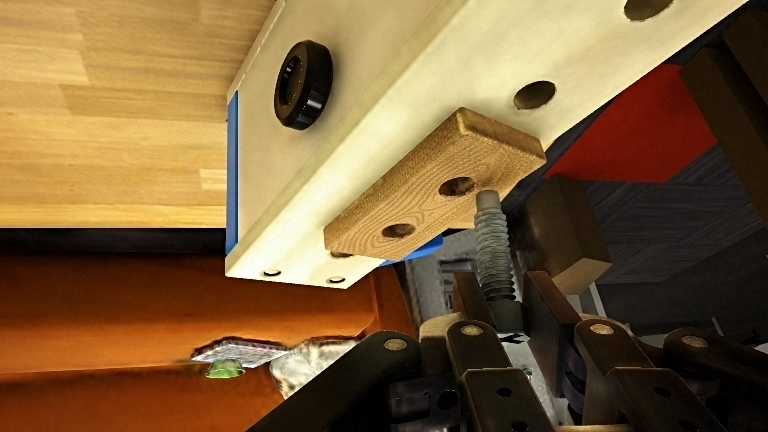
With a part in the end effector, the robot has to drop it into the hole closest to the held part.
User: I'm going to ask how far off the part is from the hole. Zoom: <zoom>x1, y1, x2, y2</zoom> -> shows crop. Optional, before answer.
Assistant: <zoom>400, 140, 530, 270</zoom>
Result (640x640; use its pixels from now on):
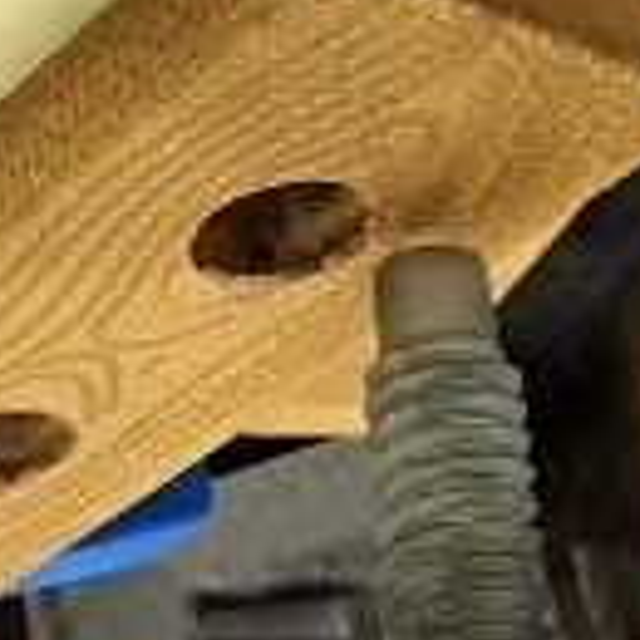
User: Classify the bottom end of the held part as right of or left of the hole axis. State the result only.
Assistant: right
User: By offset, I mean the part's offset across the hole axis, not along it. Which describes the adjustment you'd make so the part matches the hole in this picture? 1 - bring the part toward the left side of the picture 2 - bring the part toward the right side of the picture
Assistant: 1
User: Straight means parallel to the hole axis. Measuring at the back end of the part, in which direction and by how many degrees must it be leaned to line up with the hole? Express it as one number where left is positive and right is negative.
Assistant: -8°
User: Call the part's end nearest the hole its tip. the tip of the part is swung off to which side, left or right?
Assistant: right
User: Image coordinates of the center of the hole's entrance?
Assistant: (282, 234)
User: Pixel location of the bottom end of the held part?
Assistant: (429, 269)
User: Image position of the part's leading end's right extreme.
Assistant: (488, 261)
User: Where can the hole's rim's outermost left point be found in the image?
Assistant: (195, 257)
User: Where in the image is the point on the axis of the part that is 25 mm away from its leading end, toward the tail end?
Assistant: (463, 586)
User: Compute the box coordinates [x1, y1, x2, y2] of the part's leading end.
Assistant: [371, 240, 488, 297]
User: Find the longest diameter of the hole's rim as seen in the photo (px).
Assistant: 181 px
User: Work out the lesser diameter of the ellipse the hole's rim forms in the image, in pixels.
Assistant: 88 px
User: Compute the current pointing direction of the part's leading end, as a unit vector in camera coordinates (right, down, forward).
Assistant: [0.00, -0.89, 0.46]
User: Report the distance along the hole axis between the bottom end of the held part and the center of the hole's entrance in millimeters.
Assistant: 4.4 mm
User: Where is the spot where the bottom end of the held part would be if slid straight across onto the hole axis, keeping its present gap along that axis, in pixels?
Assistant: (294, 285)
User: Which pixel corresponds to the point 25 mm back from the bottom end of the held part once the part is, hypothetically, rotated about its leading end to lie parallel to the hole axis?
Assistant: (514, 580)
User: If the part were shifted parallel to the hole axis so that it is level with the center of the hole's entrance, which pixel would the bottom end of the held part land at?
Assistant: (415, 218)
